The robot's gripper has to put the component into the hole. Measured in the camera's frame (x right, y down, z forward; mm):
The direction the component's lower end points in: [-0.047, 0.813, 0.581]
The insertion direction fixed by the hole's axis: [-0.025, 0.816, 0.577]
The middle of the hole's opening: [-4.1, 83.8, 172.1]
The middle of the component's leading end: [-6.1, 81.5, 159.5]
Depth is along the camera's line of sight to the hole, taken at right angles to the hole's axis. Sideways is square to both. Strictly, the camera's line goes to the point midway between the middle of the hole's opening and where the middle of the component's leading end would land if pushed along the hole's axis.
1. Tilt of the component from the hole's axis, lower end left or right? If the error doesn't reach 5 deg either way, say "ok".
ok
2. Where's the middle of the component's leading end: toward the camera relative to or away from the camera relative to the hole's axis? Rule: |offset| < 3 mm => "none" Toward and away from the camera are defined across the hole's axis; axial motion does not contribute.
Toward
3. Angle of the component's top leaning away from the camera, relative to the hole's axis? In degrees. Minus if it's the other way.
0
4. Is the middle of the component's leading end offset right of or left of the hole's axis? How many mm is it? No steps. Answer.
2.4 mm left
